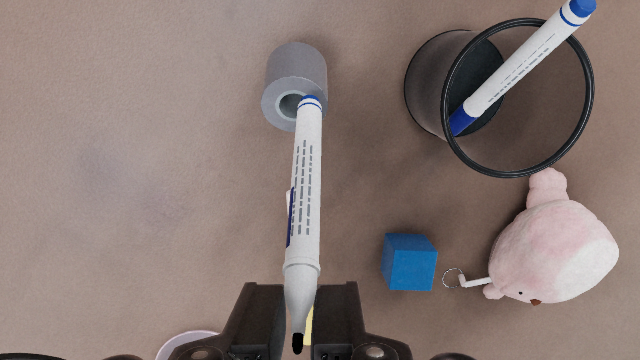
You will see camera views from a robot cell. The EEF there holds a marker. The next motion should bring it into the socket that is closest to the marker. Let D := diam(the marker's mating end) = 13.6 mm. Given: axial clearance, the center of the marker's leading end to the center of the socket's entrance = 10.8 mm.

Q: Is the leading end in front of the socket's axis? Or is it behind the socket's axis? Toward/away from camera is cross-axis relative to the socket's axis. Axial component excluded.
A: In front
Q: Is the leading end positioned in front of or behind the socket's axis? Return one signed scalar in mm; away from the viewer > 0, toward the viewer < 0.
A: -11
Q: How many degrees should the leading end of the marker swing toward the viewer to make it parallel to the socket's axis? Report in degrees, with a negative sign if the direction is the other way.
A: -3.3
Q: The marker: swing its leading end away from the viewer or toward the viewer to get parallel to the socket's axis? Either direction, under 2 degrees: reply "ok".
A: Away
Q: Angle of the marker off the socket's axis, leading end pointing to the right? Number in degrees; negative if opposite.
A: 1.0
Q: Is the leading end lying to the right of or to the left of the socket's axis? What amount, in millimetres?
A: Right, 9 mm
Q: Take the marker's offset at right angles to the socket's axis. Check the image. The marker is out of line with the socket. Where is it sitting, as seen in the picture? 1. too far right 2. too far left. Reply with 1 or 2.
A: 1
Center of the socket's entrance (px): [294, 106]
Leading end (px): [309, 102]
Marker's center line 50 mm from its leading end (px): [306, 166]
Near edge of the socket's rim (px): [294, 93]
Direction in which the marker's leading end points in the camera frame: [0.02, -0.74, 0.67]
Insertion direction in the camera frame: [0.00, -0.71, 0.71]
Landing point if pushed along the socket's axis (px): [310, 91]
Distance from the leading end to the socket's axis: 14 mm
